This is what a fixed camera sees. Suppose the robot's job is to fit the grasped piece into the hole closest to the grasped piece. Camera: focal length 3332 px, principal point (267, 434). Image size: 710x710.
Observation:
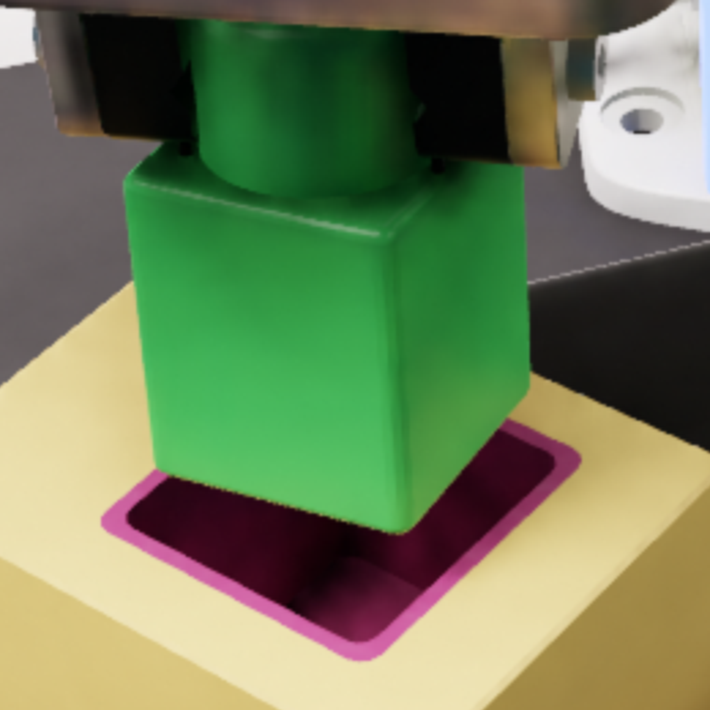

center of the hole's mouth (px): (341, 489)
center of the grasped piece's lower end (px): (344, 432)
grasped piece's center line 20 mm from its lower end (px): (333, 272)
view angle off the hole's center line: 47°
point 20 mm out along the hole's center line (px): (324, 349)
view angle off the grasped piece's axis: 57°
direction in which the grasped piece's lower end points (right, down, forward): [0.07, 0.83, 0.55]
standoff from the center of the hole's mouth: 5.8 mm
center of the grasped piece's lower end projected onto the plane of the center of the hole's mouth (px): (349, 472)

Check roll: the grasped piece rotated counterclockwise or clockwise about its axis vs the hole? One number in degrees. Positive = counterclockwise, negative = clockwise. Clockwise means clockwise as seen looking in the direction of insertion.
12

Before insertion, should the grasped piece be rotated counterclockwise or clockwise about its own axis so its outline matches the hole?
clockwise

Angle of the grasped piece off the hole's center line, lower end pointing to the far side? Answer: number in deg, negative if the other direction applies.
-8

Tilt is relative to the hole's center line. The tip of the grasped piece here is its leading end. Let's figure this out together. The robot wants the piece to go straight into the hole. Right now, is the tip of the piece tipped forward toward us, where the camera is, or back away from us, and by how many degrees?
Forward toward us, 8 degrees.

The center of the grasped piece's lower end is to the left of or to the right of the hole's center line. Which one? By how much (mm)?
1.1 mm right

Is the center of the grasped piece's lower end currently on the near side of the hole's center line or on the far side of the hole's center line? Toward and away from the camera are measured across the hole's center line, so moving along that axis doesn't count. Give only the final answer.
far side

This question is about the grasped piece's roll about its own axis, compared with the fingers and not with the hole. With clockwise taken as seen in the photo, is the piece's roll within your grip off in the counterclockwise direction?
No

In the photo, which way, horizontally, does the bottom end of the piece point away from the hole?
Left

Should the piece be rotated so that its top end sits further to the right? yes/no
no
